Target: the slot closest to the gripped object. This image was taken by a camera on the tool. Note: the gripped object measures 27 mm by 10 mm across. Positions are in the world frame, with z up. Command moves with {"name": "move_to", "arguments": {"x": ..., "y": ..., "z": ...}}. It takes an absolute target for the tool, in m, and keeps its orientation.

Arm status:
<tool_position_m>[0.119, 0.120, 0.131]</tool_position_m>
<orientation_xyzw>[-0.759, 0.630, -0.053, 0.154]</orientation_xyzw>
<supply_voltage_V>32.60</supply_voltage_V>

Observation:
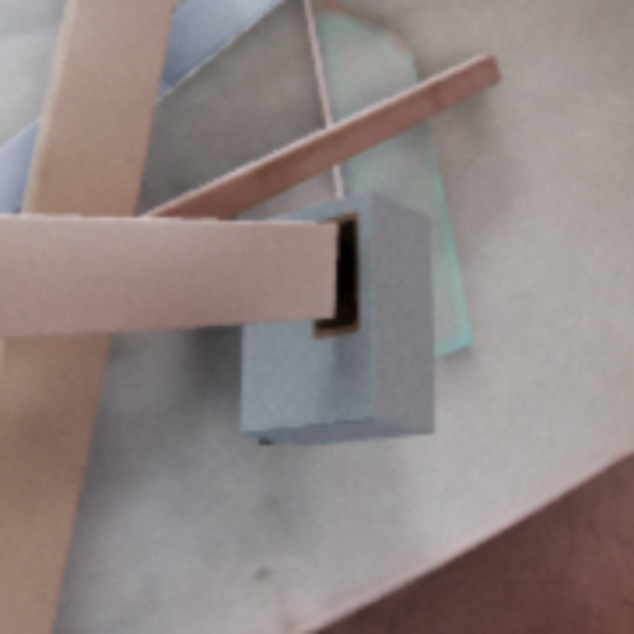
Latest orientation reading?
[-0.759, 0.630, -0.053, 0.154]
